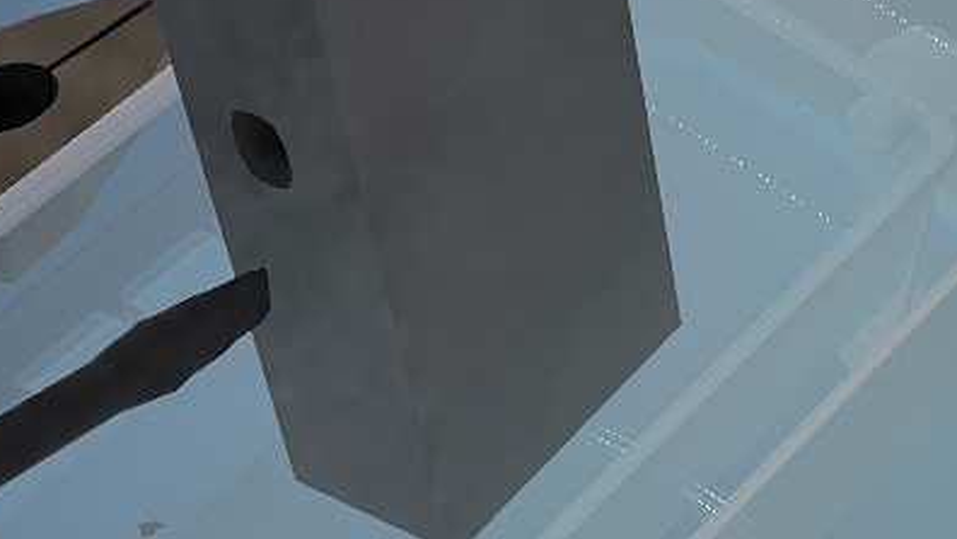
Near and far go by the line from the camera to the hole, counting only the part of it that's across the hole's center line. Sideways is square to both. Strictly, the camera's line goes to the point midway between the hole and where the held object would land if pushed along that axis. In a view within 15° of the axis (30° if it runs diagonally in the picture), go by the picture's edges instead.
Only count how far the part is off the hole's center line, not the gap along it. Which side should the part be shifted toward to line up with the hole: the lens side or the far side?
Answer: the lens side
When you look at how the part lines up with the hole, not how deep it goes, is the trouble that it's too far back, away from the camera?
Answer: Yes
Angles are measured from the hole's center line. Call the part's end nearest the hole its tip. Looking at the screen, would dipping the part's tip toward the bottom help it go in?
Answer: No
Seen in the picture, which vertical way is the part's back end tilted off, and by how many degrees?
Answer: Up, 9°
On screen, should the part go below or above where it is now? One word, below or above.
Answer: above
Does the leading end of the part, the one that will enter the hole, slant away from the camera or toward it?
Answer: away
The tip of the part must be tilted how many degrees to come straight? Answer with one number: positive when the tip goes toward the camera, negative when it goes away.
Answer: +6°
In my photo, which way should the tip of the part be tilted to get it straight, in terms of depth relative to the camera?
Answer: Toward the camera
